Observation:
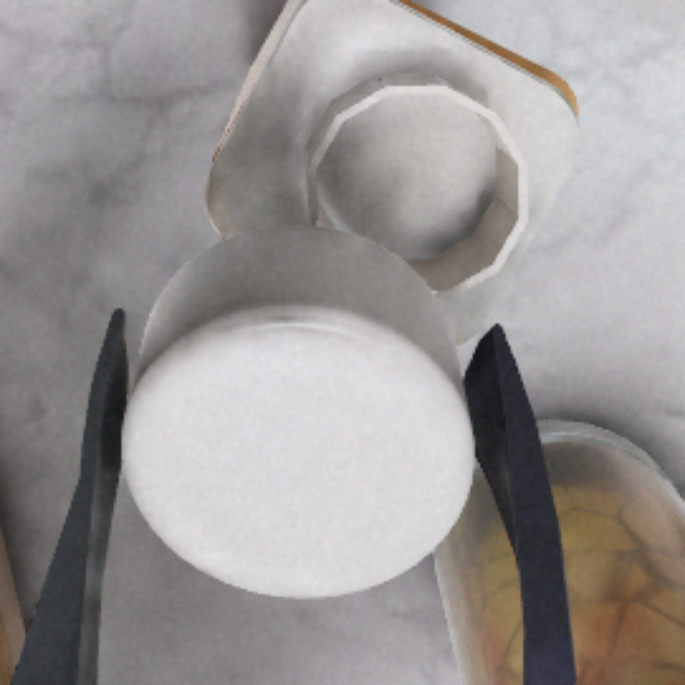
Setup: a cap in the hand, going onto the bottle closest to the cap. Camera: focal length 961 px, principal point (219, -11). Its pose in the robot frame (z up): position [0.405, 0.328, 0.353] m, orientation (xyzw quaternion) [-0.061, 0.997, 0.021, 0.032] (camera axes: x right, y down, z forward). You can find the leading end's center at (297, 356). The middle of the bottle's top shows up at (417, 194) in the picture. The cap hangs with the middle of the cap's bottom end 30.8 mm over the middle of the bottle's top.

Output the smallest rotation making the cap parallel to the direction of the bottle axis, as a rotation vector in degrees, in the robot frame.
[15, 1, 0]

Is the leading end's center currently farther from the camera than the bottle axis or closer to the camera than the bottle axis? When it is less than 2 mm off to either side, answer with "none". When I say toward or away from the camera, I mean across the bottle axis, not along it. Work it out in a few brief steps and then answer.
Leading end at (297, 356), bottle at (417, 194)
Gap along the axis ≈ 30.8 mm
Pushed straight on, it lands at (295, 279)
Its miss has a component of 56.0 px farther from the camera
Scale that way ≈ 5.93 px/mm
Offset = 56.0 / 5.93 = 9.4 mm
Final answer: farther

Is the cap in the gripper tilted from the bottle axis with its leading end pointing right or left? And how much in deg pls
4° right

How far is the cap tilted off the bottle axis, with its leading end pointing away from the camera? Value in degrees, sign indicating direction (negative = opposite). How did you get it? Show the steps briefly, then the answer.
If it were straight, the cap would be seen about 23° from end-on
It's seen about 38° from end-on
Its tail end leans 38 - 23 = 15° farther from the camera, so its leading end points closer to the camera
Final answer: -15

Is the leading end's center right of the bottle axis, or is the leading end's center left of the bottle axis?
left

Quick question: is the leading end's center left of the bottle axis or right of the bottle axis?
left

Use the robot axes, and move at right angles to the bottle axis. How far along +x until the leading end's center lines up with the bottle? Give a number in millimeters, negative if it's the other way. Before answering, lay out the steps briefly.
Move right ≈ 23.3 mm, along [-0.93, -0.36, 0.00]
Move farther from the camera ≈ -9.4 mm, along [-0.36, 0.93, 0.00]
x: 23.3 × -0.93 + -9.4 × -0.36 = -18.3 mm
Final answer: -18.3

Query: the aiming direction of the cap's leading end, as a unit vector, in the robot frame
[0.02, -0.26, -0.96]
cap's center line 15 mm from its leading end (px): (297, 438)
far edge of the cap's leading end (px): (335, 478)
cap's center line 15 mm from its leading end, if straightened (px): (299, 408)
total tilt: 15°
